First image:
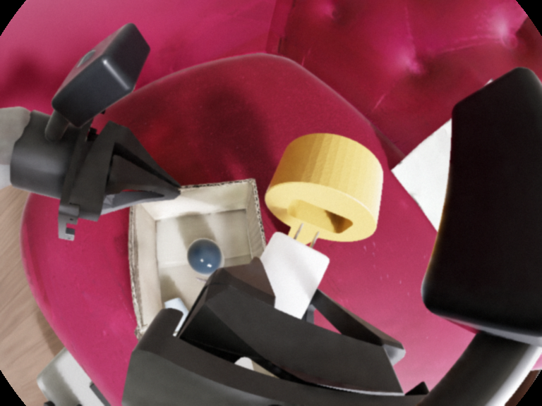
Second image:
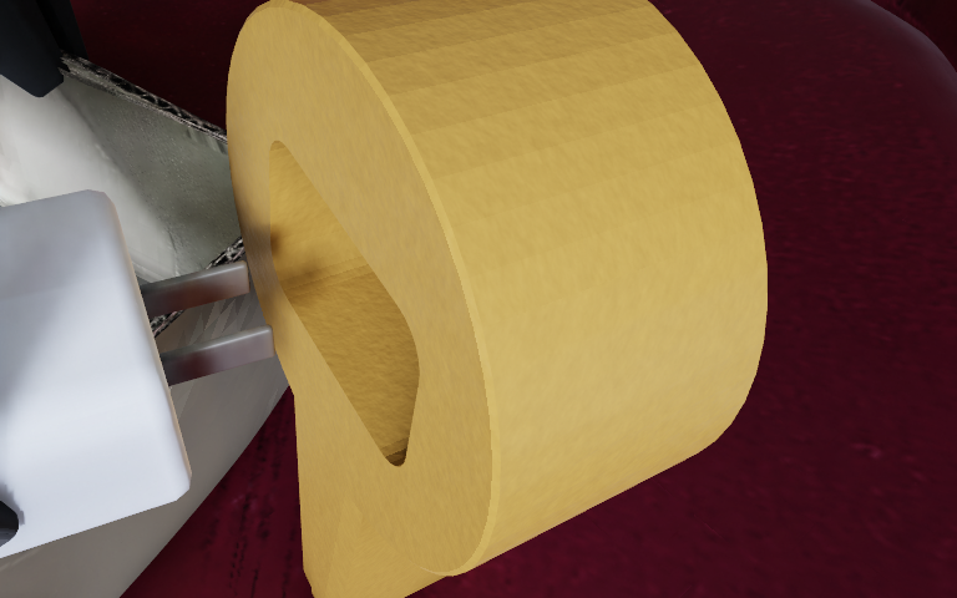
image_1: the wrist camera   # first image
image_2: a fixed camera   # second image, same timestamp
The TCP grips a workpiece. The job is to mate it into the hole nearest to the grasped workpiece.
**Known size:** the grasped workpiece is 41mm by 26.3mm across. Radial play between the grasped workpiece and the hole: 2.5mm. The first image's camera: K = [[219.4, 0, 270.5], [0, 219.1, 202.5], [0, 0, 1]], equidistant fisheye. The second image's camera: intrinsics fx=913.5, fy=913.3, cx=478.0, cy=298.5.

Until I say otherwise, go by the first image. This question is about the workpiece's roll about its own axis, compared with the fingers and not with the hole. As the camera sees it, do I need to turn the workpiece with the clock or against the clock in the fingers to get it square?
with

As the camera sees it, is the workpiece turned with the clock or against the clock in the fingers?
against

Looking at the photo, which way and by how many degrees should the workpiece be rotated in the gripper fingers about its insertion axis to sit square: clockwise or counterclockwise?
clockwise, 12°

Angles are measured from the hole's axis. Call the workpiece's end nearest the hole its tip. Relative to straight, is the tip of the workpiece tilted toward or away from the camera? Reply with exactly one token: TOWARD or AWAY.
TOWARD

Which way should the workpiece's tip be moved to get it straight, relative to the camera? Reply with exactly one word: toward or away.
away

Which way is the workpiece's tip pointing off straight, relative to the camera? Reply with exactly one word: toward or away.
toward

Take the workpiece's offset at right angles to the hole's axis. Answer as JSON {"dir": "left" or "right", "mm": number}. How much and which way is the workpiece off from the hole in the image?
{"dir": "left", "mm": 4}

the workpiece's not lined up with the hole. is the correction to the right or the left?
to the right

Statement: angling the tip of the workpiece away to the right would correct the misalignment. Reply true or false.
false

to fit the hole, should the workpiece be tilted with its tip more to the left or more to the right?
left

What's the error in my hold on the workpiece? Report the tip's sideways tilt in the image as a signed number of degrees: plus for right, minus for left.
7°
